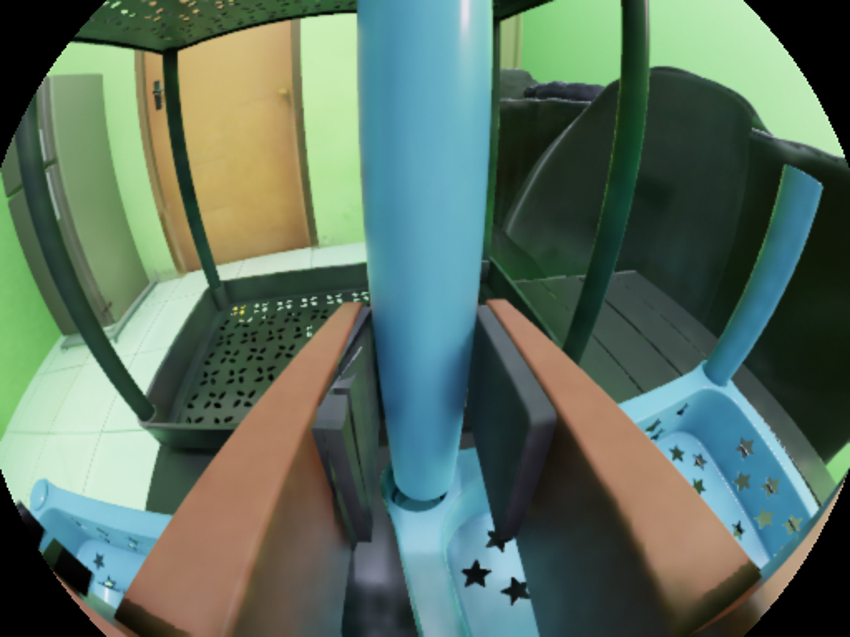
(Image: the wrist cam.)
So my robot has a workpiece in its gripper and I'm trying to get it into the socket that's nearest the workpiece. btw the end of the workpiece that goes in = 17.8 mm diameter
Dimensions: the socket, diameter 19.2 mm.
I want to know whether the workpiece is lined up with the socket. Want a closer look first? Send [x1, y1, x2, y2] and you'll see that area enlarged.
[280, 280, 540, 540]
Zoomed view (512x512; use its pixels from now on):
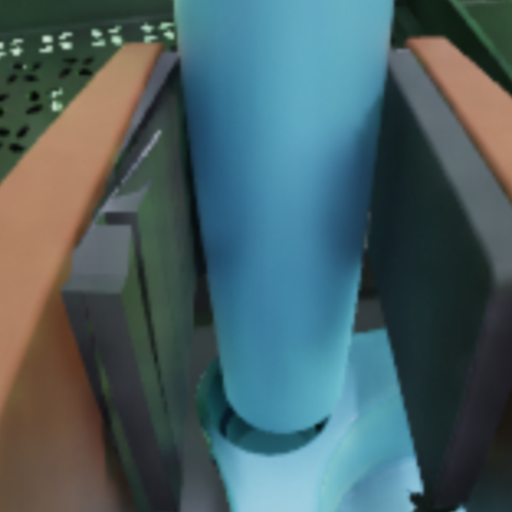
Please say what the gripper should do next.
Tilt the workpiece's tail end 8° nearer to the camera, pivoting on its lower end. Move the workpiece 2.1 mm to the left. Then guide it straight in.
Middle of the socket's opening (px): [269, 398]
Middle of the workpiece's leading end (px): [283, 387]
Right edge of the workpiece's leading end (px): [341, 385]
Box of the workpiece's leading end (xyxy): [225, 342, 341, 436]
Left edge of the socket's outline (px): [207, 397]
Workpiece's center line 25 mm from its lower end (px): [283, 282]
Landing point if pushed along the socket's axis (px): [283, 396]
